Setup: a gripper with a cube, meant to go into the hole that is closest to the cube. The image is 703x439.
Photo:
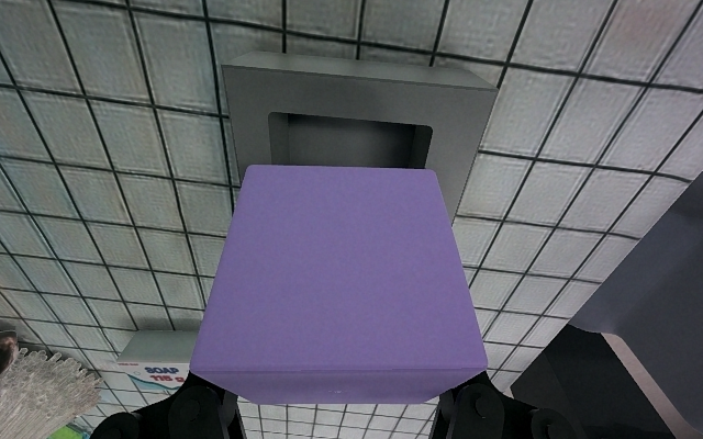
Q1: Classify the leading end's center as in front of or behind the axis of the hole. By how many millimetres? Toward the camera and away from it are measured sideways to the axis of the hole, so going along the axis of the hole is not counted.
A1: Behind, 5.8 mm
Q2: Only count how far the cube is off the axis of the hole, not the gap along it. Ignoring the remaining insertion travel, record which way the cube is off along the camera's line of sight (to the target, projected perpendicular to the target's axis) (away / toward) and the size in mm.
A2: Away, 5.8 mm
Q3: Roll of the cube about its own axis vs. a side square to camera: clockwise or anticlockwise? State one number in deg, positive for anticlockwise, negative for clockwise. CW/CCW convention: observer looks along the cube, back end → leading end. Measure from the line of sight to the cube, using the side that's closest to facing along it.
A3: -1
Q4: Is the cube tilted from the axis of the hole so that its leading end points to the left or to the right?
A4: Left
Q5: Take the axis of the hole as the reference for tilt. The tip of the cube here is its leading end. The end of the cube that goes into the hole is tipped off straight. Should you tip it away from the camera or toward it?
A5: away
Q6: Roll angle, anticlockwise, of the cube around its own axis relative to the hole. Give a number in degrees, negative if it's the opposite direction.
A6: 2
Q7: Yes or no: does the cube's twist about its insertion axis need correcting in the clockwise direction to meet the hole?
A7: Yes
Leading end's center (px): (342, 221)
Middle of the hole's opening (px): (346, 190)
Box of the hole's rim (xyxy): [267, 111, 435, 249]
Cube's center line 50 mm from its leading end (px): (341, 334)
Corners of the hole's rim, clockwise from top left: (267, 111), (435, 126), (405, 249), (278, 239)
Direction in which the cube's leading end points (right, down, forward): [-0.01, -0.79, 0.61]
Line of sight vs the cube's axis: 53°
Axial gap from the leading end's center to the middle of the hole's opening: 18.2 mm
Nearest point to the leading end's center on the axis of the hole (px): (343, 211)
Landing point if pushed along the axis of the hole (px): (344, 200)
